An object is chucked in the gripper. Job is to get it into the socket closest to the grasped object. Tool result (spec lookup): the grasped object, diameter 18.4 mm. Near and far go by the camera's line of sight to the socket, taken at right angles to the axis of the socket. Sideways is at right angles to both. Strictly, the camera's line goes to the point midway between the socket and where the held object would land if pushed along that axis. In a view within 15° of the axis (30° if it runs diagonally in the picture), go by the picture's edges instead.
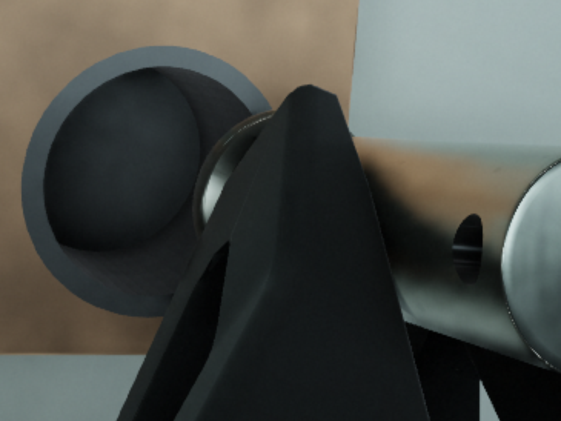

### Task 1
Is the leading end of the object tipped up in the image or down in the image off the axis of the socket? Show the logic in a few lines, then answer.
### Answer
Leading end at x=284, y=204
50 mm back along its center line: x=509, y=245
If it were straight, that would be at x=508, y=296
The difference has a component of 46.5 px up in the image
At about 15.35 px/mm, that's 46.5 / 15.35 = 3.0 mm
Its tail end leans asin(3.0 / 50) = 3° that way, so its leading end points down in the image
Final answer: down

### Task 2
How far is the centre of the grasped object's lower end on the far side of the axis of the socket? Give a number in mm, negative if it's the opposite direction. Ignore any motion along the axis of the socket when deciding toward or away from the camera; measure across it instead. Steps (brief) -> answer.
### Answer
Leading end at x=284, y=204, socket at x=159, y=180
Gap along the axis ≈ 1.5 mm
Pushed straight in, it lands at x=279, y=202
Its miss has a component of 117.7 px farther from the camera
Scale that way ≈ 9.97 px/mm
Offset = 117.7 / 9.97 = 11.8 mm
Final answer: 11.8

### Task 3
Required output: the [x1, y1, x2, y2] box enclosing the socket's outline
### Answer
[43, 66, 269, 296]

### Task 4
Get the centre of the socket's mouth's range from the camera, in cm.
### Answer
14.7 cm

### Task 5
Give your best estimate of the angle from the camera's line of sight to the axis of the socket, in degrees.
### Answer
14°

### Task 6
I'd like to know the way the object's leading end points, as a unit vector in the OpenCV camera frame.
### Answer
[-0.40, 0.12, 0.91]
